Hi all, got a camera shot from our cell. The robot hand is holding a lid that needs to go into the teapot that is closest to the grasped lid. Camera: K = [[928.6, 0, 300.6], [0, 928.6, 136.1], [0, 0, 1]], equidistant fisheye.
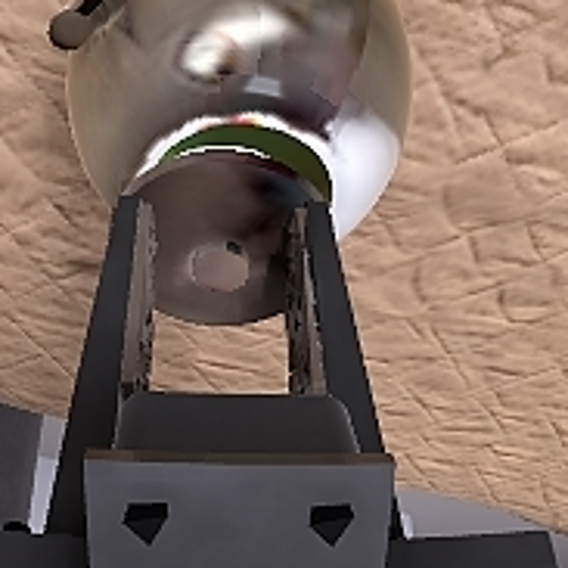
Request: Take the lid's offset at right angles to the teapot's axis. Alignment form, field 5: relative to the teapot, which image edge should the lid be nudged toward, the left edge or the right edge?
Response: Right edge

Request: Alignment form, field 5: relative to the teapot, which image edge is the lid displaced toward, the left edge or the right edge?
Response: Left edge

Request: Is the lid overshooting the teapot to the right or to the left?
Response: left

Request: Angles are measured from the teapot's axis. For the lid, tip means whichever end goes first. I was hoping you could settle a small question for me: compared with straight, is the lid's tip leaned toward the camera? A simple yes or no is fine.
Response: No

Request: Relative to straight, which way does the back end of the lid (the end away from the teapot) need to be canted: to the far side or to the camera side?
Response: Far side

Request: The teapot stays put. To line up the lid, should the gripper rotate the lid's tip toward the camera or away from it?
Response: Rotate the tip 4° toward the camera.
